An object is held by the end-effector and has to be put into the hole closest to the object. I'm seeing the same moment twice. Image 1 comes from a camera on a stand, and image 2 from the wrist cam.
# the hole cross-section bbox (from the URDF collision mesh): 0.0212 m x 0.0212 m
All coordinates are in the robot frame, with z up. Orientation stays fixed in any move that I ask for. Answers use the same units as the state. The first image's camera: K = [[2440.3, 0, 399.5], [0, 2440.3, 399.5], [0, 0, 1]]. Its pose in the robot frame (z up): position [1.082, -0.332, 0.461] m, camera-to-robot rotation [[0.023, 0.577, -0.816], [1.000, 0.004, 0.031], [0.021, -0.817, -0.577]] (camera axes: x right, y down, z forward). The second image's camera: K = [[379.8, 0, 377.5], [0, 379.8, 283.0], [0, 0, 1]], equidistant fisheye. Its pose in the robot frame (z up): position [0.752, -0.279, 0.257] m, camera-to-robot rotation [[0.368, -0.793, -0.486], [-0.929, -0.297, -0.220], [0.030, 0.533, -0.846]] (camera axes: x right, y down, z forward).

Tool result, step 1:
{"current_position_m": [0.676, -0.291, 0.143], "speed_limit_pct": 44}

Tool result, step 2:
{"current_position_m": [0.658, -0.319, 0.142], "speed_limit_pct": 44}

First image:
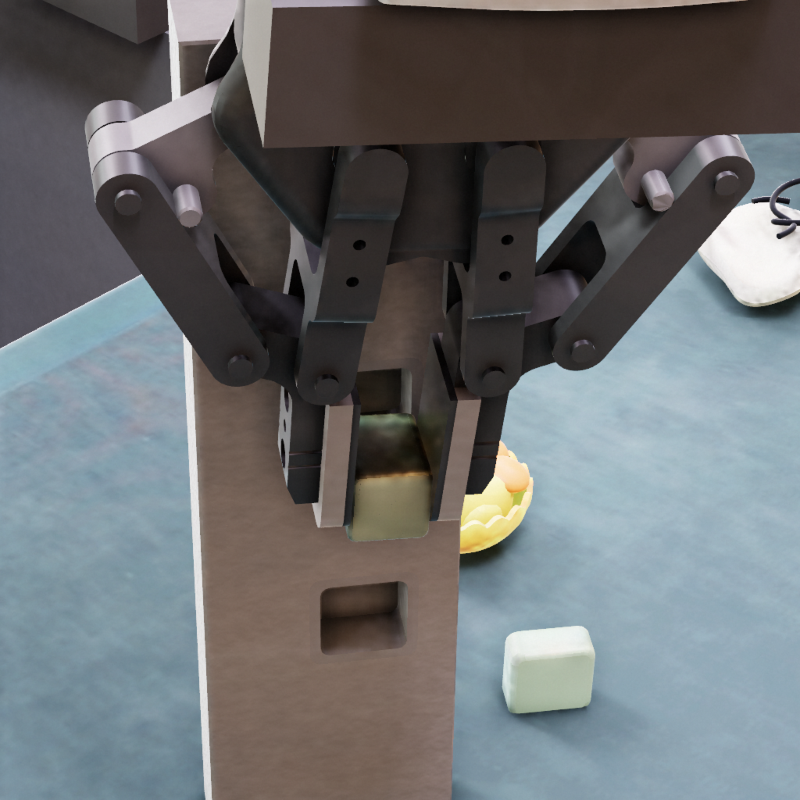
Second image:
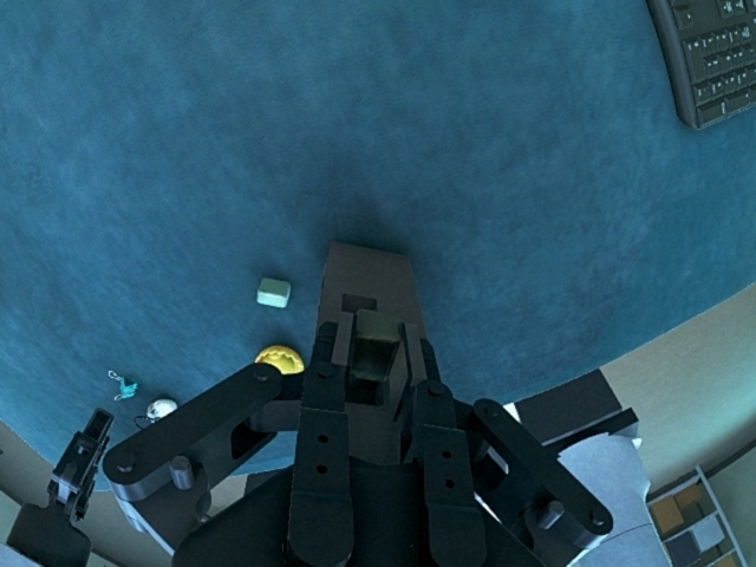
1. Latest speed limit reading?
44%
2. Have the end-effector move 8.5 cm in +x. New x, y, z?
[0.743, -0.319, 0.142]
